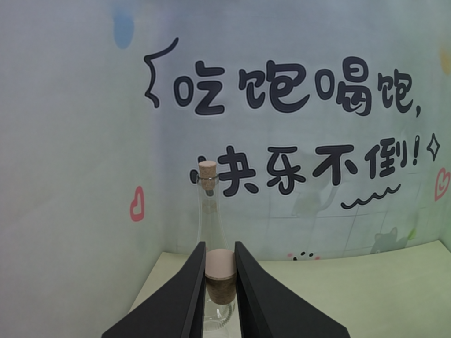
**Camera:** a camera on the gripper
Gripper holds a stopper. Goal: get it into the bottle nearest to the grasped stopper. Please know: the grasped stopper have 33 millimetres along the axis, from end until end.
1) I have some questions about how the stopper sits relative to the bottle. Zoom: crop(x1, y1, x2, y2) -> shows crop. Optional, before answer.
crop(160, 238, 260, 338)
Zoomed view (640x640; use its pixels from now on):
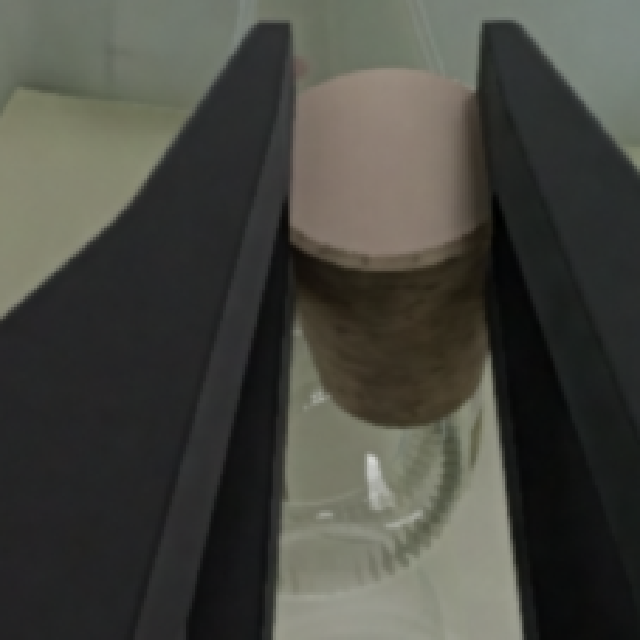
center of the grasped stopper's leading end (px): (401,363)
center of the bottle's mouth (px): (300,408)
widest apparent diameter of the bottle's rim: 224 px
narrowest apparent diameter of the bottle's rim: 175 px
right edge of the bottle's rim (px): (412,400)
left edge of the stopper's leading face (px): (316,370)
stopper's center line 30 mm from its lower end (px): (389,181)
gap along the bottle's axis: 1.4 mm
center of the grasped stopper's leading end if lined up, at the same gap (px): (298,401)
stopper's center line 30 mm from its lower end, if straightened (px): (392,168)
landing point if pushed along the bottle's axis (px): (401,370)

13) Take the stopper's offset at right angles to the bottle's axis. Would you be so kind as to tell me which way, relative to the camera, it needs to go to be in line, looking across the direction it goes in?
Toward the camera

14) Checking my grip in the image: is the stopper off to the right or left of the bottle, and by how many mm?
Right, 10.4 mm

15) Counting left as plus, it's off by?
-10.4 mm

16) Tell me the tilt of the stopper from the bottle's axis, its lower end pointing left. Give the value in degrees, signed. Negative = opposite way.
-1

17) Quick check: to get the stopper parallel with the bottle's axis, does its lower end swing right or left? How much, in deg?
left, 1°

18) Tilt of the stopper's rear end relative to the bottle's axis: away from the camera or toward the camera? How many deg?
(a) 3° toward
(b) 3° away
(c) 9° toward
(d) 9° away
a

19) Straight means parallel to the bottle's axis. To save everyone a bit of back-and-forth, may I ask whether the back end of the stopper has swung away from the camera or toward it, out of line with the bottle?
Toward
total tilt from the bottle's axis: 3°
